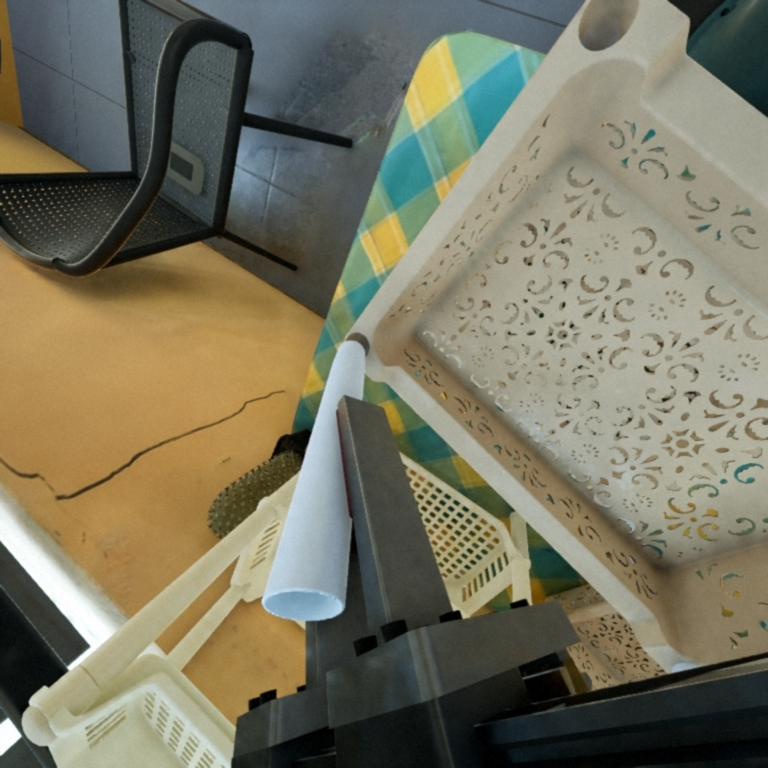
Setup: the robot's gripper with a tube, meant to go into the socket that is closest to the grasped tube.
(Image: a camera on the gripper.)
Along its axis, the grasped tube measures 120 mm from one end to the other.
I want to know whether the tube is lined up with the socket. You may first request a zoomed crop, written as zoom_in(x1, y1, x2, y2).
zoom_in(270, 300, 400, 430)
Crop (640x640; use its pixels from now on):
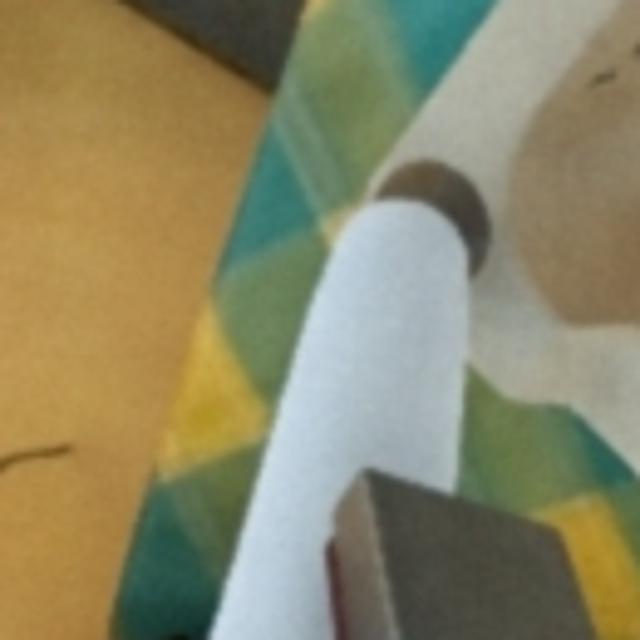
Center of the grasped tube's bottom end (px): (401, 257)
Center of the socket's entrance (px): (431, 226)
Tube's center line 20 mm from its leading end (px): (385, 346)
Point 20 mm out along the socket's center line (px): (344, 259)
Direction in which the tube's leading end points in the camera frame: [-0.01, -0.56, 0.83]
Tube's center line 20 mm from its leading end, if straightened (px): (308, 295)
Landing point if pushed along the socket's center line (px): (432, 245)
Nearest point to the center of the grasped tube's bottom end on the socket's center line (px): (400, 238)
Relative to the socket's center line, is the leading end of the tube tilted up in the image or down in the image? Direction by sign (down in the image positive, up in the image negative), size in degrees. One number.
-23.1
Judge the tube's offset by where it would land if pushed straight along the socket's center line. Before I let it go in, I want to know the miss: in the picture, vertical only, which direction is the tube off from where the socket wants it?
Down
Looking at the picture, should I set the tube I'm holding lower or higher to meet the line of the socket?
higher
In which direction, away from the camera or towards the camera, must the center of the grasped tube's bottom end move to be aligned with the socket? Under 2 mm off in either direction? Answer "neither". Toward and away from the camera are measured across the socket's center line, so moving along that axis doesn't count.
neither
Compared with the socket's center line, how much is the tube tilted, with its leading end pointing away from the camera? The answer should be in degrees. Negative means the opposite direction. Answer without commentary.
15.7
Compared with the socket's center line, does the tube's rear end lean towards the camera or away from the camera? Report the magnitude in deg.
15.7° towards
